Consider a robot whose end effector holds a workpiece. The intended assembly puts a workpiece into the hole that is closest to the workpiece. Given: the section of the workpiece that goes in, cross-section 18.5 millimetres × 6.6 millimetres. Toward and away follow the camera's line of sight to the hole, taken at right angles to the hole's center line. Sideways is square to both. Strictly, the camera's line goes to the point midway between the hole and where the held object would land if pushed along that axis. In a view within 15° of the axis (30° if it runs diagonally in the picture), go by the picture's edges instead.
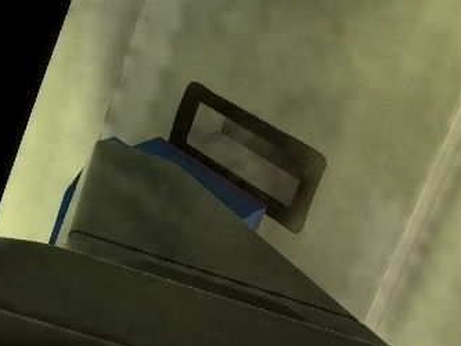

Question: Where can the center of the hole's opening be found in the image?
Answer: [241, 153]
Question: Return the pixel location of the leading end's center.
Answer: [203, 189]
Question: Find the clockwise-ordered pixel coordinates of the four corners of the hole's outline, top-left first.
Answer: [197, 99], [307, 164], [288, 211], [182, 143]
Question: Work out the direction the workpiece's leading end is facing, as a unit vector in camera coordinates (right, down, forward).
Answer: [0.58, -0.08, 0.81]
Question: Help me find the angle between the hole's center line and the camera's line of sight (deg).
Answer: 33°
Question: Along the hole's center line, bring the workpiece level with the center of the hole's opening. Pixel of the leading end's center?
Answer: [235, 177]
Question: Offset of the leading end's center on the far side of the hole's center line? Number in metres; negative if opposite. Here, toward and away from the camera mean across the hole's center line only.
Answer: 0.002
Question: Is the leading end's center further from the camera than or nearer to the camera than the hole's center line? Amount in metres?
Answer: Further, 0.002 m
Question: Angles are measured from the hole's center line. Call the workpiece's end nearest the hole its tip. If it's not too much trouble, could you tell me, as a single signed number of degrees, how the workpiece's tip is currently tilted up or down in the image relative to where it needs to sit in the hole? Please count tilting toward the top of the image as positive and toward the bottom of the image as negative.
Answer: +3°
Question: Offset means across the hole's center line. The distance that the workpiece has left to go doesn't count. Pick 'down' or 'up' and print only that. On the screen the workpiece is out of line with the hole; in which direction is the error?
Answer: down
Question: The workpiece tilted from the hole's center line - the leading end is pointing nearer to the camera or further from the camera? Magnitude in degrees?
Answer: 0°
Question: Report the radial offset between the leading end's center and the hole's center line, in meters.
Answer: 0.004 m
